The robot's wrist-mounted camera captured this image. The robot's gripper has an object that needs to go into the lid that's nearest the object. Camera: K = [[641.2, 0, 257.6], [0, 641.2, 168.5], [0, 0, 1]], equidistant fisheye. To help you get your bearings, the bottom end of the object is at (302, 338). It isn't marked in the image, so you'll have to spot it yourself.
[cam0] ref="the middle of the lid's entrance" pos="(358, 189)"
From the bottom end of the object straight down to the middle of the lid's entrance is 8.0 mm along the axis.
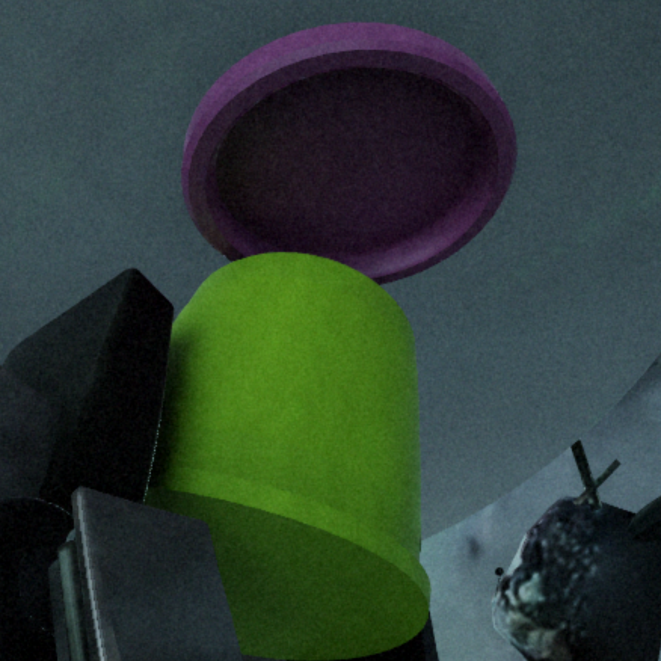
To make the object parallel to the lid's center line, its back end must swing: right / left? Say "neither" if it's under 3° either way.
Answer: Right

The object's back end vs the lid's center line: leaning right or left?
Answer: Left

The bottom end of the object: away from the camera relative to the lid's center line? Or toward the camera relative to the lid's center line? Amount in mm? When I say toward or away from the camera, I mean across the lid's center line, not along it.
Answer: Away, 23.3 mm

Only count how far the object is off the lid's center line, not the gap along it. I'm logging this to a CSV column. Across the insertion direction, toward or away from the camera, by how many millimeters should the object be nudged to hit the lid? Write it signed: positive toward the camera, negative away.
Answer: 23.3

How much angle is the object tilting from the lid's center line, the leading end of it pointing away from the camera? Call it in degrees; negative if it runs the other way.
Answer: 16

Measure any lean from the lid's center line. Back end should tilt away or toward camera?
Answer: away

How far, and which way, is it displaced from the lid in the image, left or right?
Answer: 12.8 mm left

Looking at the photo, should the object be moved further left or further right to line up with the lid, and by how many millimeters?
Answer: Further right, 12.8 mm
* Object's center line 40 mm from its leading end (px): (250, 554)
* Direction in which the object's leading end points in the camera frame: [0.20, -0.47, 0.86]
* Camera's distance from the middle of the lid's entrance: 9.3 cm
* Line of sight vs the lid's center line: 45°
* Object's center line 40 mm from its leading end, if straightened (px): (335, 579)
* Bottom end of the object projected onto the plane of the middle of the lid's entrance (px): (296, 299)
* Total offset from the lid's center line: 26.6 mm
